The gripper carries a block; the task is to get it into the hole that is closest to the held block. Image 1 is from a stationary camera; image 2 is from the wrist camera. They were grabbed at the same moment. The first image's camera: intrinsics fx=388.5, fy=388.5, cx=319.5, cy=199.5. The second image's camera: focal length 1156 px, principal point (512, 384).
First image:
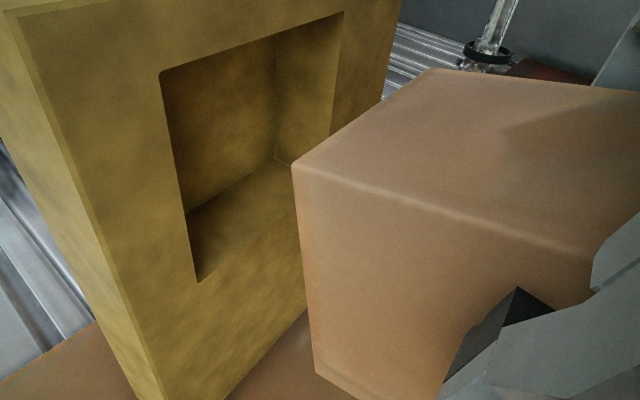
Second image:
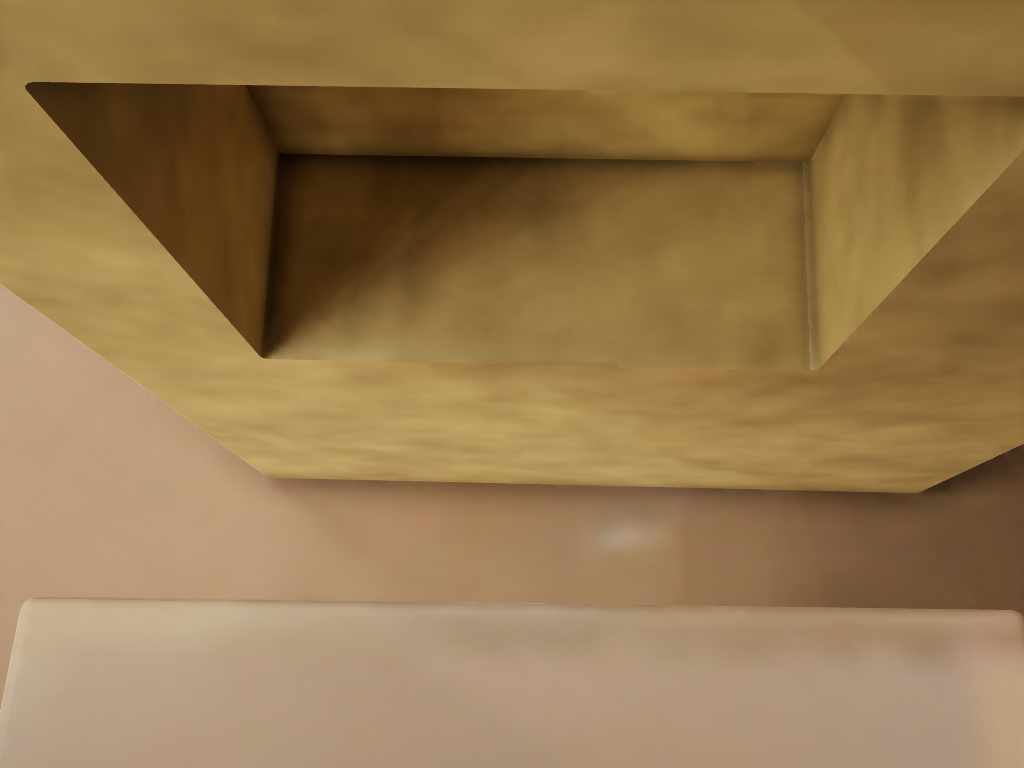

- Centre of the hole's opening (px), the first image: (270, 148)
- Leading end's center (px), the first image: (372, 215)
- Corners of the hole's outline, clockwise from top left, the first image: (157, 72), (344, 10), (322, 183), (197, 284)
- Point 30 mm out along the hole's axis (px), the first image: (360, 194)
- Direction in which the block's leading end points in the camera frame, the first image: [-0.82, -0.28, 0.50]
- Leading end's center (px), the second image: (522, 692)
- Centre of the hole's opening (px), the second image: (538, 269)
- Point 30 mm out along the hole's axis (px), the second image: (530, 630)
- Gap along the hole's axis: 34.8 mm
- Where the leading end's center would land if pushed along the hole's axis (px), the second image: (531, 284)
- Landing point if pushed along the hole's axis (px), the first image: (269, 160)
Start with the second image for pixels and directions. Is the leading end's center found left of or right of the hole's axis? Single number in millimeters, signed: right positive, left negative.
-0.5
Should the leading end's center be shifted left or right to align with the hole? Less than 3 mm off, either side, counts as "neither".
neither
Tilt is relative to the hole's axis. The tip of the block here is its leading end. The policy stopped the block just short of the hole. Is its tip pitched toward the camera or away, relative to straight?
Its tip is pitched away from the camera.
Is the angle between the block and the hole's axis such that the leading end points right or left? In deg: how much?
Left, 1°
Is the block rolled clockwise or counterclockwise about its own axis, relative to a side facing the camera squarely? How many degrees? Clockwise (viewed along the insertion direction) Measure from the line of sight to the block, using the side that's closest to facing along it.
0°
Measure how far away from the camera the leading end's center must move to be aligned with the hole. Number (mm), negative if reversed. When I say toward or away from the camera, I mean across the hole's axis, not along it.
-3.9
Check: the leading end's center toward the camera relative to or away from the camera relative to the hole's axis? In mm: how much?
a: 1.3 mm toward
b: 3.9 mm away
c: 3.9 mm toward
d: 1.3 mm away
b
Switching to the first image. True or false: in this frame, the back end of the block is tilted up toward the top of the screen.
True
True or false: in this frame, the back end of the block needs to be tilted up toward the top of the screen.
False
